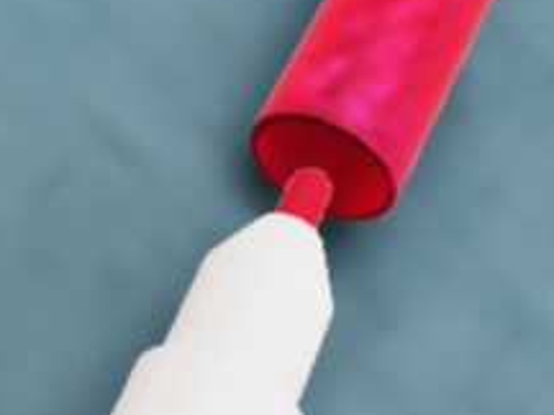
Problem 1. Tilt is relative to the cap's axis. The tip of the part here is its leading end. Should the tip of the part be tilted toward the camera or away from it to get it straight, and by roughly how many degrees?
Toward the camera, 4°
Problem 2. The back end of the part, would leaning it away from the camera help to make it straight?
Yes
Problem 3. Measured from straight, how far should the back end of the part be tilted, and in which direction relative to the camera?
4°, away from the camera
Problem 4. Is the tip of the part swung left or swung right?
It's swung left.
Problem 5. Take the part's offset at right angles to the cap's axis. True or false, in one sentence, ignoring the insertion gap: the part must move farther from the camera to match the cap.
True, it must move farther from the camera.
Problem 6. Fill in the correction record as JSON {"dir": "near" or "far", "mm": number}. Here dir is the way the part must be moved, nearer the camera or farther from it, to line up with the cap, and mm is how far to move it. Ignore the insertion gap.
{"dir": "far", "mm": 6}
